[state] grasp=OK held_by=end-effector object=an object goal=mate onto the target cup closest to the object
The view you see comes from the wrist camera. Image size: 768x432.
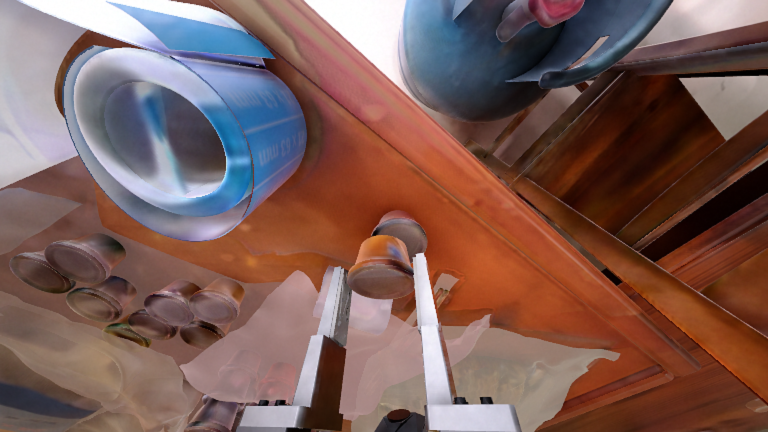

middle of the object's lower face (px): (383, 248)
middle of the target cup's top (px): (398, 245)
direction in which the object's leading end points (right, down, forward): [0.03, -0.72, 0.69]
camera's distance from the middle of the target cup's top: 16.8 cm
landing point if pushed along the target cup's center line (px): (383, 238)
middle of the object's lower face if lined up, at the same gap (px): (399, 255)
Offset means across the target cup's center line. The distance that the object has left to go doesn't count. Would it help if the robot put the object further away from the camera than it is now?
Yes
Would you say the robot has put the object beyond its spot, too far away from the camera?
No
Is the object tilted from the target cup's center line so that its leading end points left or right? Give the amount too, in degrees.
1° right
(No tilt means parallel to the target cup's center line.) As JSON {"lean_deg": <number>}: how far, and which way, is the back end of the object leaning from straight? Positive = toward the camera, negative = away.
{"lean_deg": -17}
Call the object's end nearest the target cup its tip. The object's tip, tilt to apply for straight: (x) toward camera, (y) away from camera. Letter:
y
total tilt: 17°
